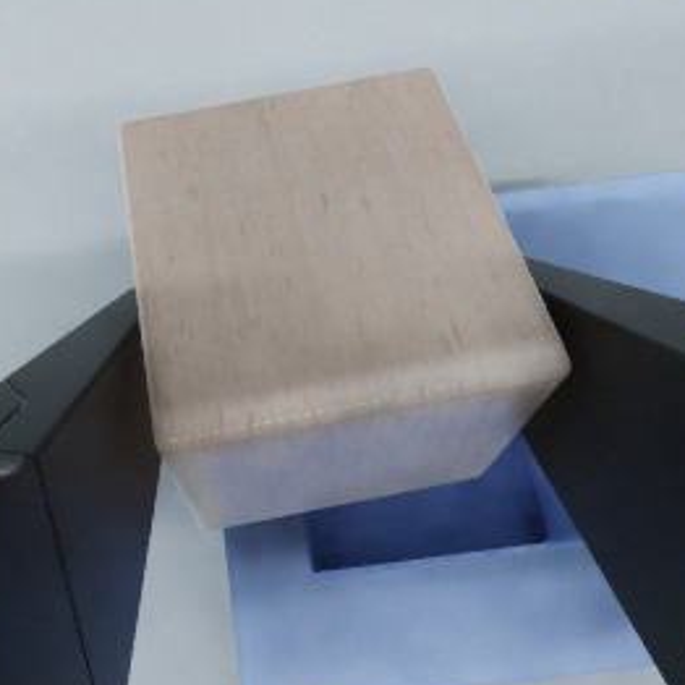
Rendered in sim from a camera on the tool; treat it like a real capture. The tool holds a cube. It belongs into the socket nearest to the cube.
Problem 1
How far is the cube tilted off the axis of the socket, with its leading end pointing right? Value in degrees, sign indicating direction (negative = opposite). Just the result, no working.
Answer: 1.4
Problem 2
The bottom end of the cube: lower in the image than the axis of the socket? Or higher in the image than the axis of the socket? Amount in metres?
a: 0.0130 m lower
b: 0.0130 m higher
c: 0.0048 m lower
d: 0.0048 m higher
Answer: d
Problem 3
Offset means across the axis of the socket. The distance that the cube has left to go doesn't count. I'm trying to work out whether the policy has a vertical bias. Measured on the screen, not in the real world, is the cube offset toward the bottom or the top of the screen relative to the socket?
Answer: Top
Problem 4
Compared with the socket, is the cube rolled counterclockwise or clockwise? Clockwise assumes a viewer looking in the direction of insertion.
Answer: Counterclockwise
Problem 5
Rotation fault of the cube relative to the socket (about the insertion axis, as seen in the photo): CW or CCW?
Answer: CCW
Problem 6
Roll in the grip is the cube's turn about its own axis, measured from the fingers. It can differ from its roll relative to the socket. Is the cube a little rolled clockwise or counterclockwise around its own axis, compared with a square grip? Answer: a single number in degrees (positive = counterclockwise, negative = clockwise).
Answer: 5.1
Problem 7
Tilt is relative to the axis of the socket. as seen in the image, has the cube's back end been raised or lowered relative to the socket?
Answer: it's been raised.
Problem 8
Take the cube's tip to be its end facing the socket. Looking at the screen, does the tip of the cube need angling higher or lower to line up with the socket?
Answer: Higher
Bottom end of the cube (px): [308, 367]
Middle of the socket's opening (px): [425, 406]
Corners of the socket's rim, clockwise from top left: [269, 292], [520, 259], [608, 541], [313, 580]
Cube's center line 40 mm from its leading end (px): [314, 248]
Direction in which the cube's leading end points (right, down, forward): [0.08, 0.55, 0.83]
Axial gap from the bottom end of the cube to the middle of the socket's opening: 0.0124 m
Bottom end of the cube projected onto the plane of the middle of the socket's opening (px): [304, 381]
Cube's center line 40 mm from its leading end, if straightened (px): [325, 294]
